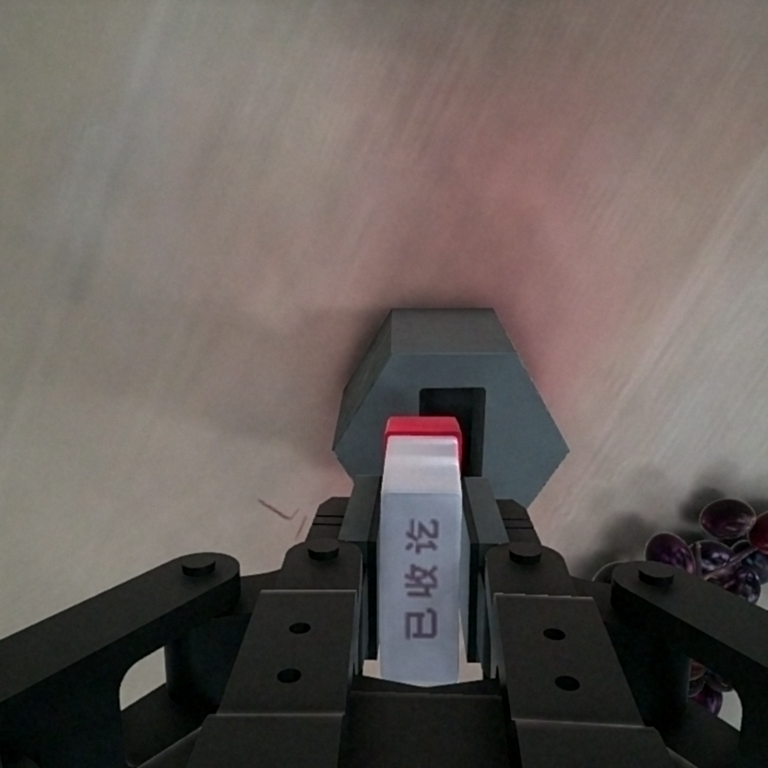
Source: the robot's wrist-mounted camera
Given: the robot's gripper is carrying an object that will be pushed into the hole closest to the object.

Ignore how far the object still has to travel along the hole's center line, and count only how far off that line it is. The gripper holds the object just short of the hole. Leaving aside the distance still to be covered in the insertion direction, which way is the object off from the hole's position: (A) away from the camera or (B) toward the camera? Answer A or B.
B

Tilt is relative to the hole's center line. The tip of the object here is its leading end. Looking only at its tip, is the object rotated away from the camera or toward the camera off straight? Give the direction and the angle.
Away from the camera, 13.4°

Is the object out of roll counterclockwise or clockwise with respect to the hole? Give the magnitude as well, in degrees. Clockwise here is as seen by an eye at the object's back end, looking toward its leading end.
Clockwise, 0.7°

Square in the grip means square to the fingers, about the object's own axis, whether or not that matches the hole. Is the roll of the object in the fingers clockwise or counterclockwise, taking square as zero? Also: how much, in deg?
Clockwise, 0.7°

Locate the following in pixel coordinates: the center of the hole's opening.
(450, 451)

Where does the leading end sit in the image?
(420, 489)

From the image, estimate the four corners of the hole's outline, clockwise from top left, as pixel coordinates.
(419, 387), (486, 387), (480, 511), (417, 511)

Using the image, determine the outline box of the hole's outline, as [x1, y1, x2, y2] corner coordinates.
[417, 387, 486, 511]

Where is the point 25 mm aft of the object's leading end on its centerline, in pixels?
(421, 519)

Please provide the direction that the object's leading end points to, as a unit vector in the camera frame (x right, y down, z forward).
[0.05, -0.12, 0.99]

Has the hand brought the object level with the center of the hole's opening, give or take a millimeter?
No

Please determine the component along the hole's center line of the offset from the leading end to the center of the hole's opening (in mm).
22.9 mm

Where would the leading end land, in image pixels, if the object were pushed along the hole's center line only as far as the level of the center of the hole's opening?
(418, 450)
